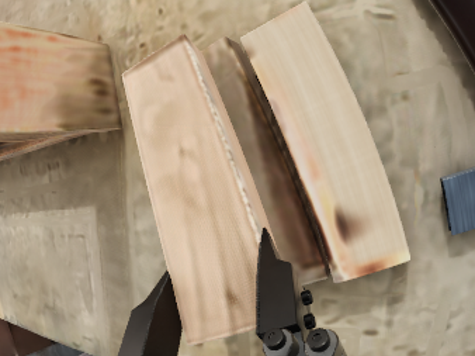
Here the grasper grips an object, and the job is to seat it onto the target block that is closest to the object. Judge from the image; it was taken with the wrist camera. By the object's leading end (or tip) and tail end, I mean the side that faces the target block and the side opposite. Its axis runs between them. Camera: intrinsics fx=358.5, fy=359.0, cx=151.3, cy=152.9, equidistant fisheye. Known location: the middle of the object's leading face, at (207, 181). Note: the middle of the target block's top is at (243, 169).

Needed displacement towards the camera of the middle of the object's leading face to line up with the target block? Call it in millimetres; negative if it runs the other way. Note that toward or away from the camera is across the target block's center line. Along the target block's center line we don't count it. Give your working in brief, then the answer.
Leading end at (207, 181), target block at (243, 169)
Gap along the axis ≈ 34.7 mm
Pushed straight on, it lands at (233, 174)
Its miss has a component of 11.0 px farther from the camera
Scale that way ≈ 1.52 px/mm
Offset = 11.0 / 1.52 = 7.2 mm
Answer: 7.2
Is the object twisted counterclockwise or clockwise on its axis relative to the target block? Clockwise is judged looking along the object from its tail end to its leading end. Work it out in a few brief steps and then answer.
Across its leading end, its midline runs from (171, 198) to (246, 161)
Matched to the target block, that would run from (170, 196) to (247, 164)
So it's rolled about 4° counterclockwise
Answer: counterclockwise
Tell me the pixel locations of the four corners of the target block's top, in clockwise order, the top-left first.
(163, 75), (225, 34), (329, 279), (252, 299)
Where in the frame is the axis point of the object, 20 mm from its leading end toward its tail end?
(189, 171)
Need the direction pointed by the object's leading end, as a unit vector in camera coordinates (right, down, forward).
[0.56, 0.30, 0.77]
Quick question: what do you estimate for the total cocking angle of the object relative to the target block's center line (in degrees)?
20°
